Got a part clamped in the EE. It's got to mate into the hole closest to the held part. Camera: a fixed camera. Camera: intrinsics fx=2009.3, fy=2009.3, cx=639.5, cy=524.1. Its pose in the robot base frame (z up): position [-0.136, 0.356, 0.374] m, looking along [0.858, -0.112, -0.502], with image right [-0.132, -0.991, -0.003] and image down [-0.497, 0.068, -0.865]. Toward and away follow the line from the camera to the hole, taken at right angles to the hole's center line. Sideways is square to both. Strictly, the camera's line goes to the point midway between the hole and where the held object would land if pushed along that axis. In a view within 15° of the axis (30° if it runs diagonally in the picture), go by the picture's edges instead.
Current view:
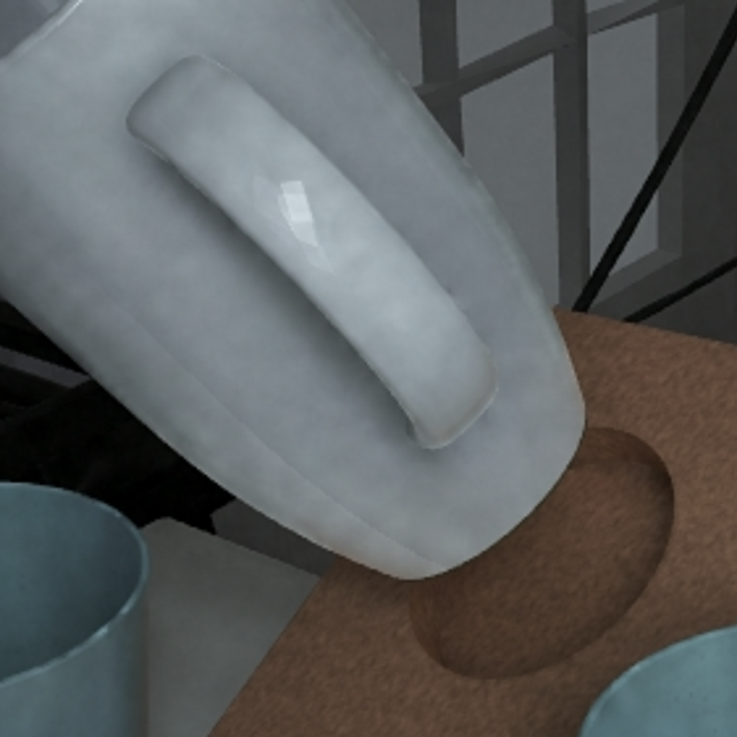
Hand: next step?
Swing the part's back end 13° towards the camera, pivoting on its leading end. Move the part 11.0 mm towards the camera. Then slide it straight in.
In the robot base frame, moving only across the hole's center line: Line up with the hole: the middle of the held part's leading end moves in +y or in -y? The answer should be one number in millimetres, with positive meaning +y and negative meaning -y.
-3.7
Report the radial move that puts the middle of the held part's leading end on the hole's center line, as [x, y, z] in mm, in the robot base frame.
[-10.4, -3.7, -0.8]
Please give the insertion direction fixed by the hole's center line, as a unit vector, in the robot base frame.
[0.24, -0.49, -0.84]
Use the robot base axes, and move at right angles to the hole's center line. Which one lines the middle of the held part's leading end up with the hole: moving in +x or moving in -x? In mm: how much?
-x, 10.4 mm
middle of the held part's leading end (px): (481, 482)
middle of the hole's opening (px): (538, 548)
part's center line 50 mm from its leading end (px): (344, 331)
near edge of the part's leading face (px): (522, 528)
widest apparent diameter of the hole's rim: 304 px
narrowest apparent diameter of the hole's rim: 202 px
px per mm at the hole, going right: 4.2
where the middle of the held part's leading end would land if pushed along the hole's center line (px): (519, 524)
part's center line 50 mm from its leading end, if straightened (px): (363, 347)
